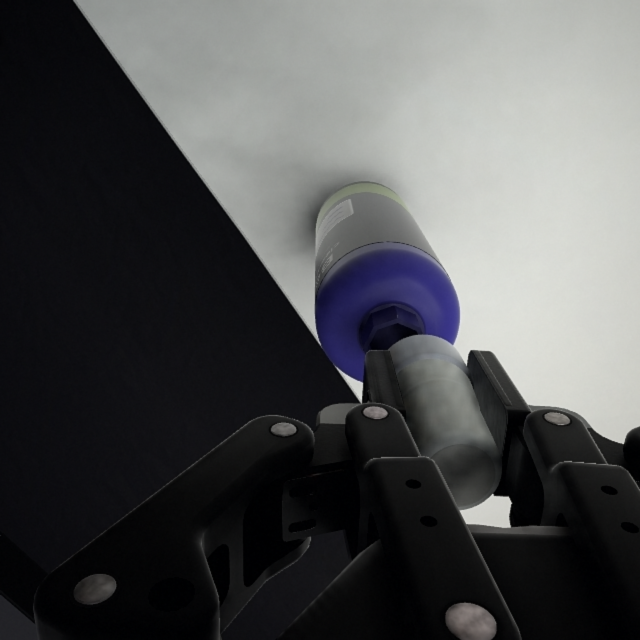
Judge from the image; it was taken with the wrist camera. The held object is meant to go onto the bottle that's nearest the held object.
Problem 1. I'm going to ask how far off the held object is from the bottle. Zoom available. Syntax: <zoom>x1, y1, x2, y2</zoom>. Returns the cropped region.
<zoom>250, 230, 530, 510</zoom>
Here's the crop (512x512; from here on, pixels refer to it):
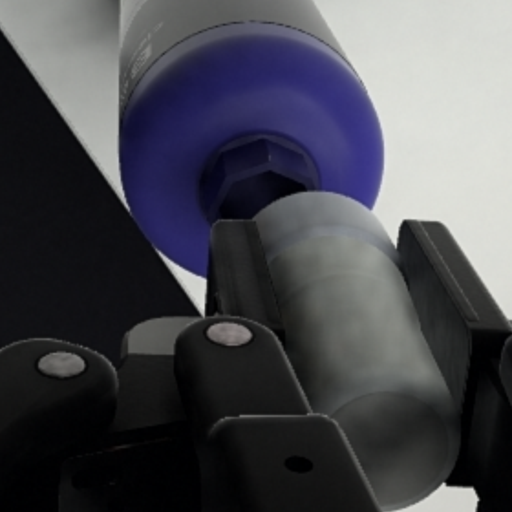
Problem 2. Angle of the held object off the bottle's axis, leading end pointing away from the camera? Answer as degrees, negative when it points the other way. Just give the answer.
+3
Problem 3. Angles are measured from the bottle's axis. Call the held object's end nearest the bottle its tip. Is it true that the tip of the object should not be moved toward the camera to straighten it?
No
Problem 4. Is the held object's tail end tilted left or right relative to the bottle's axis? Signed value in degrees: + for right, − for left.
+1
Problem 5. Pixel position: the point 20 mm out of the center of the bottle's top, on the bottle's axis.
x=280, y=271
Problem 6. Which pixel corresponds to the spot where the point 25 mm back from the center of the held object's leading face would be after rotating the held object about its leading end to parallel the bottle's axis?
x=339, y=350
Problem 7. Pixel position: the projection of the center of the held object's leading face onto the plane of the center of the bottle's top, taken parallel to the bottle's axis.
x=297, y=223
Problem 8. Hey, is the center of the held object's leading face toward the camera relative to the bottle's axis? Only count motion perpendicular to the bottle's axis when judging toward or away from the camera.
no
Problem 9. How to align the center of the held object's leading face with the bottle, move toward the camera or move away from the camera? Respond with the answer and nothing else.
toward
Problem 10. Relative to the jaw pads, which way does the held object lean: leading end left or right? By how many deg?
0 degrees
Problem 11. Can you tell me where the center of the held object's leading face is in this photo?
x=311, y=265
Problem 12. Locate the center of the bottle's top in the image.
x=265, y=216
